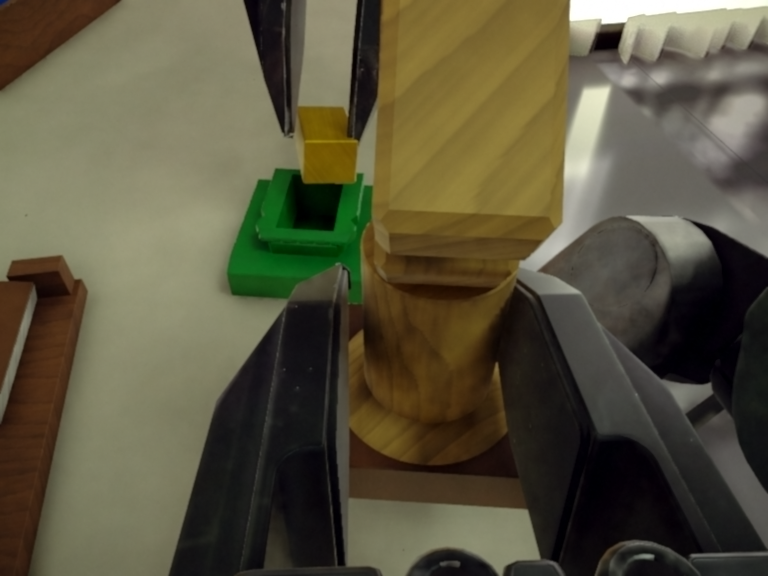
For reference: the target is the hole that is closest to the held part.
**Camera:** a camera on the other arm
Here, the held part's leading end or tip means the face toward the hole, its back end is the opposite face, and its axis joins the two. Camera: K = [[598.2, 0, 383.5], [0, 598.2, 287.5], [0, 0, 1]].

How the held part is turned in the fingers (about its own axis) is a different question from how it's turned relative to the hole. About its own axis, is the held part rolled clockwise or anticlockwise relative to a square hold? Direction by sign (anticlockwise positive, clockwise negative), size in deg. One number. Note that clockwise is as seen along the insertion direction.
15.6
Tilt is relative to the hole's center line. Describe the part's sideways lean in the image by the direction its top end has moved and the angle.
Right, 5.4°
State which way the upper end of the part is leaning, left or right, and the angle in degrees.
Right, 5.4 degrees
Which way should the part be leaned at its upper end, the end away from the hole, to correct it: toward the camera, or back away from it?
Toward the camera
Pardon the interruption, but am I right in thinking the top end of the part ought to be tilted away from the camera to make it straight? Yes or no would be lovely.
No
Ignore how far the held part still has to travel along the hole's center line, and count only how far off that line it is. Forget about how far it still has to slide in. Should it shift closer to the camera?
Yes
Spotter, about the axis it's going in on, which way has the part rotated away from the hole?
Counterclockwise
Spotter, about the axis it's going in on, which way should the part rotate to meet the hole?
Clockwise
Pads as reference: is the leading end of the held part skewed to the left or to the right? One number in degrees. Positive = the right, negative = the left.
-0.1
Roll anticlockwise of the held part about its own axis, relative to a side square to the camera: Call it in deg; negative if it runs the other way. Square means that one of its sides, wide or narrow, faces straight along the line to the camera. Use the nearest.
8.2
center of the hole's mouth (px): (311, 201)
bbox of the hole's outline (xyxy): [275, 174, 345, 231]
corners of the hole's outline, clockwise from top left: (291, 174), (345, 177), (334, 231), (275, 228)
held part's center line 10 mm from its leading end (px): (325, 135)
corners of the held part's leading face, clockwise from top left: (295, 146), (343, 146), (355, 184), (303, 185)
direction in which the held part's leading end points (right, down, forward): [-0.10, 0.78, 0.62]
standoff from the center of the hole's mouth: 6 mm
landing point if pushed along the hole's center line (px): (325, 180)
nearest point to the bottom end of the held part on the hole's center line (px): (310, 185)
